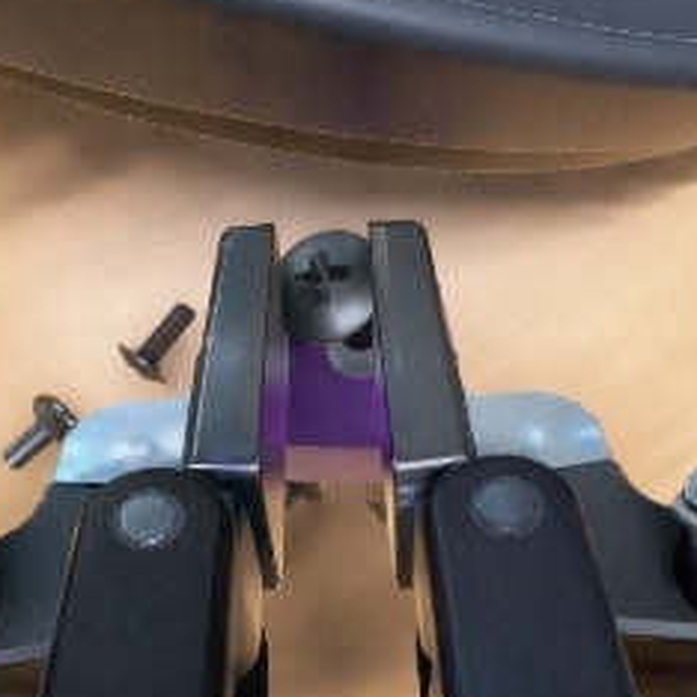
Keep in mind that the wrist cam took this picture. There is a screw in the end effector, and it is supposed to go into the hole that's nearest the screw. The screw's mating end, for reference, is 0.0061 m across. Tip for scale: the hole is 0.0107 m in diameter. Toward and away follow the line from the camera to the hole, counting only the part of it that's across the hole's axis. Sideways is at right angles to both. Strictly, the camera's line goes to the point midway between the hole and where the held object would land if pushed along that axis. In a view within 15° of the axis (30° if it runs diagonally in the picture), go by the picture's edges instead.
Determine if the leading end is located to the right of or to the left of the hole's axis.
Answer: right
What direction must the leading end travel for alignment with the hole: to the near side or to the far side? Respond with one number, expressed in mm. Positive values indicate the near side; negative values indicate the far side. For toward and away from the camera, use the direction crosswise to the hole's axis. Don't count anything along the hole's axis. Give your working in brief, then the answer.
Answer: Leading end at [365, 333], hole at [361, 343]
Gap along the axis ≈ 18.0 mm
Pushed straight in, it lands at [386, 376]
Its miss has a component of 40.2 px to the near side
Scale that way ≈ 5.7 px/mm
Offset = 40.2 / 5.7 = 7.1 mm
=> -7.1
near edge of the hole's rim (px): [375, 370]
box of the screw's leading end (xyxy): [344, 312, 386, 354]
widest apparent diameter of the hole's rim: 66 px
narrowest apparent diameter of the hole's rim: 59 px
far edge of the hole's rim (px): [348, 317]
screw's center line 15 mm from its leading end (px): [329, 289]
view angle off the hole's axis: 24°
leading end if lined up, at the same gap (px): [337, 297]
